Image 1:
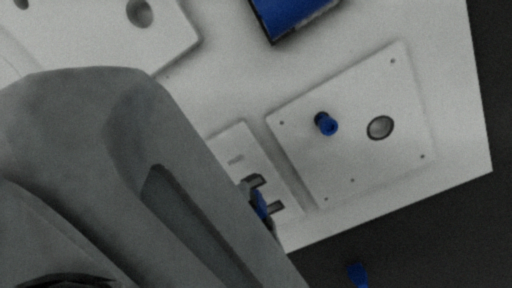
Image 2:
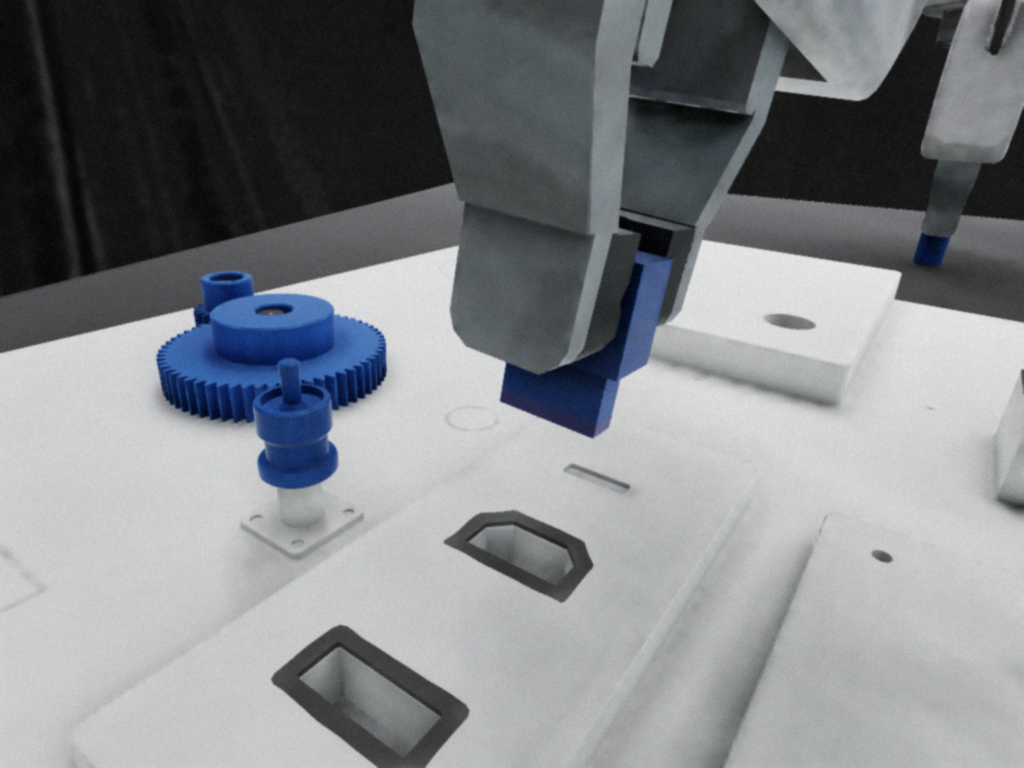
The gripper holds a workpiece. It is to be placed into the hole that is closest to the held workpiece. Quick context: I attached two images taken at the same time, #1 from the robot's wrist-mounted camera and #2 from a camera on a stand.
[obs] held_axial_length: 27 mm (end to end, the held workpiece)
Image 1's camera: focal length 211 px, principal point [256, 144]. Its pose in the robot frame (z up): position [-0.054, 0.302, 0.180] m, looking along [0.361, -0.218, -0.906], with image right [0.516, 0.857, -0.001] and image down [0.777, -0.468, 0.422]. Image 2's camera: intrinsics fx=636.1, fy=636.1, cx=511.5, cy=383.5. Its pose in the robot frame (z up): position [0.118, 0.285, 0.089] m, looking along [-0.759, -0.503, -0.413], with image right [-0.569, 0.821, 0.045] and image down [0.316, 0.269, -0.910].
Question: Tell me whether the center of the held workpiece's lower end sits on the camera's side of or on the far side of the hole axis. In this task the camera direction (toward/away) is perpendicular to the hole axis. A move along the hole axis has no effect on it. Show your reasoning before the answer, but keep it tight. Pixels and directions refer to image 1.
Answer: Image 1: leading end at [250, 196], hole at [251, 182]
Image 2: leading end at [556, 412], hole at [524, 547]
Let g be the gap along the axis, d the offset away from image 1's camera, and s the offset to the right in image 1
s ≈ -0.5 mm
In image 1 it looks 11.0 mm out along the axis: 0.58 g + 0.82 d = 11.0
In image 2 it looks 21.0 mm out along the axis: 0.78 g - 0.27 d - 0.56 s = 21.0
Solving: g = 25.1 mm, d = -4.3 mm
Final answer: Camera's side
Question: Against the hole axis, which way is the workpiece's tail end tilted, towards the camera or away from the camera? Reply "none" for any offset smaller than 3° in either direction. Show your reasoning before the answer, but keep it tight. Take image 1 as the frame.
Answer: If it were straight, the workpiece would be seen about 39° from end-on
It's seen about 32° from end-on
Its tail end leans 39 - 32 = 7° towards the camera, so its leading end points away from the camera
Final answer: Towards
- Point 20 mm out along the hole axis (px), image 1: [251, 196]
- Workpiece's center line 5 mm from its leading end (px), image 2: [562, 383]
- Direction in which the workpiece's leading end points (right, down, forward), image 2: [-0.16, 0.92, 0.35]
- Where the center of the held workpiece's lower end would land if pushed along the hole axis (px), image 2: [545, 540]
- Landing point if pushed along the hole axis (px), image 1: [251, 178]
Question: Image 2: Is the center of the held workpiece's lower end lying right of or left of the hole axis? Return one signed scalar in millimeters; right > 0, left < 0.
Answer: +3.6
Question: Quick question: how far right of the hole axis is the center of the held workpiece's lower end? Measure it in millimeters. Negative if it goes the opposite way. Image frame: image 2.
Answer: +3.6
